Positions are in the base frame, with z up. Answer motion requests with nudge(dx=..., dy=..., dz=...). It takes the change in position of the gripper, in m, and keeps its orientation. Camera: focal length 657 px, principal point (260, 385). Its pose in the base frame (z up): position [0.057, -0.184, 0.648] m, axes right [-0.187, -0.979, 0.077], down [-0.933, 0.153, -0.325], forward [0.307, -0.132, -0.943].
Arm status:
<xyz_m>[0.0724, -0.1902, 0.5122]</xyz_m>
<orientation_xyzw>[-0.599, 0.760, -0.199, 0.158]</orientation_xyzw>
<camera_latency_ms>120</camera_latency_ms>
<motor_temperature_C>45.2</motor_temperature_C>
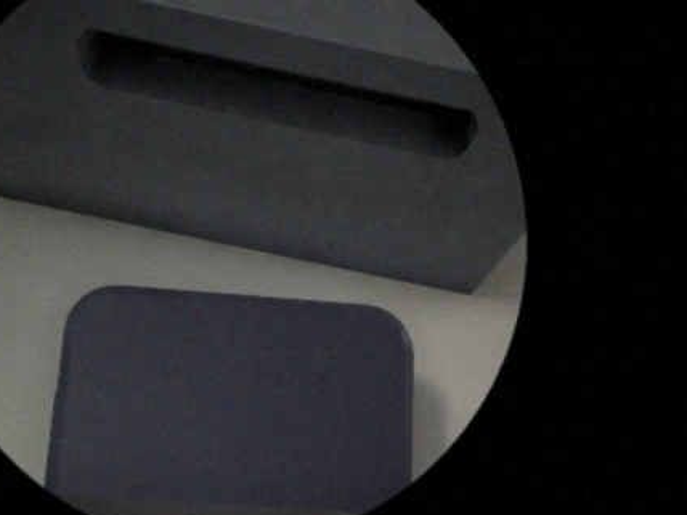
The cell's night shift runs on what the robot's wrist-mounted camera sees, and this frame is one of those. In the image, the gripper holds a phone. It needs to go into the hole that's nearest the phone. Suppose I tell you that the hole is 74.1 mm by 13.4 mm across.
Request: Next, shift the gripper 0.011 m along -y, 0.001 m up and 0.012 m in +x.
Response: nudge(dx=0.0120, dy=-0.0110, dz=0.0010)
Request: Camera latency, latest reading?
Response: 120 ms
